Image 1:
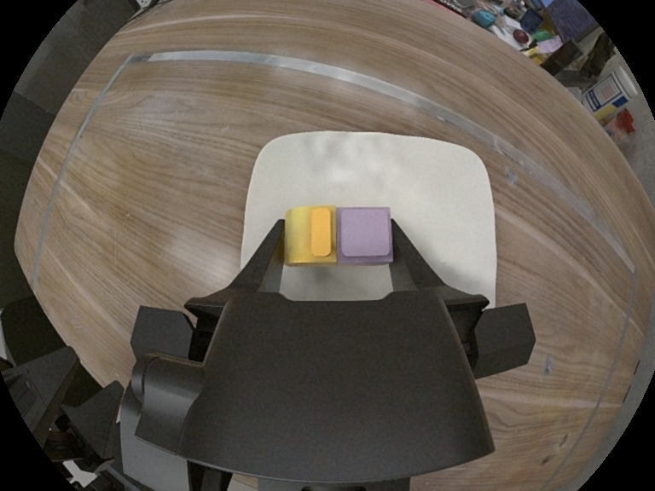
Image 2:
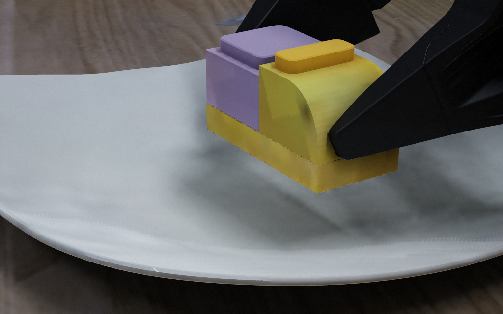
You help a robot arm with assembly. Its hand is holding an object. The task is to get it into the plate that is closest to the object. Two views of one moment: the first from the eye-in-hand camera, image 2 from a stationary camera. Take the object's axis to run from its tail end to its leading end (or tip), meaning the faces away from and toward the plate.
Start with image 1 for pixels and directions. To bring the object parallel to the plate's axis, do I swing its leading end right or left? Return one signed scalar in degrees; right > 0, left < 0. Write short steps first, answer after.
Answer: Leading end at (335, 243)
30 mm back along its center line: (336, 233)
If it were straight, that would be at (336, 237)
The difference has a component of 0.8 px left
At about 1.8 px/mm, that's 0.8 / 1.8 = 0.4 mm
Its tail end leans asin(0.4 / 30) = 1° that way, so its leading end points right
Final answer: -1

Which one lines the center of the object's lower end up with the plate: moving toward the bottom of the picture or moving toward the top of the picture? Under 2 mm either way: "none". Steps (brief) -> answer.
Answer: Leading end at (335, 243), plate at (381, 260)
Gap along the axis ≈ 13.7 mm
Pushed straight in, it lands at (335, 244)
Its miss has a component of 16.1 px toward the top of the picture
Scale that way ≈ 1.36 px/mm
Offset = 16.1 / 1.36 = 11.8 mm
Final answer: down

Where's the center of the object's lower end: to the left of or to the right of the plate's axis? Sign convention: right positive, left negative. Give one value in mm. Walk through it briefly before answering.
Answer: Leading end at (335, 243), plate at (381, 260)
Gap along the axis ≈ 13.7 mm
Pushed straight in, it lands at (335, 244)
Its miss has a component of 45.7 px left
Scale that way ≈ 1.35 px/mm
Offset = 45.7 / 1.35 = 33.9 mm
Final answer: -33.9

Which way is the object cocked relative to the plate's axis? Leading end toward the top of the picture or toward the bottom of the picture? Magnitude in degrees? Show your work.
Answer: Leading end at (335, 243)
30 mm back along its center line: (336, 233)
If it were straight, that would be at (336, 237)
The difference has a component of 3.8 px toward the top of the picture
At about 1.78 px/mm, that's 3.8 / 1.78 = 2.1 mm
Its tail end leans asin(2.1 / 30) = 4° that way, so its leading end points toward the bottom of the picture
Final answer: 4° down

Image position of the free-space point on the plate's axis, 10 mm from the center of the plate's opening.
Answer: (384, 260)

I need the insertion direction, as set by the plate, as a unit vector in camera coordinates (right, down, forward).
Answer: [0.02, 0.09, 1.00]

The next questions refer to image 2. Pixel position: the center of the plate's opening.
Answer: (269, 151)

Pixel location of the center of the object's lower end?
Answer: (298, 149)

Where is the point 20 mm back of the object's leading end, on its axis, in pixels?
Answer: (299, 92)

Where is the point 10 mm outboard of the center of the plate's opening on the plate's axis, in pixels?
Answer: (270, 124)

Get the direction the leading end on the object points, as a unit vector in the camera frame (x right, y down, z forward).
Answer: [0.00, 0.92, 0.39]

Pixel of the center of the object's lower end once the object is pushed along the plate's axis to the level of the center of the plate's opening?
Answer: (296, 187)

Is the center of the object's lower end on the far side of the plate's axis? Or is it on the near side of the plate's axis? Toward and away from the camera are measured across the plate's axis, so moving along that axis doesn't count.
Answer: near side

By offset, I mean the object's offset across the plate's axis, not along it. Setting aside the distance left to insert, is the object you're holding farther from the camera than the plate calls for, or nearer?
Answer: Nearer
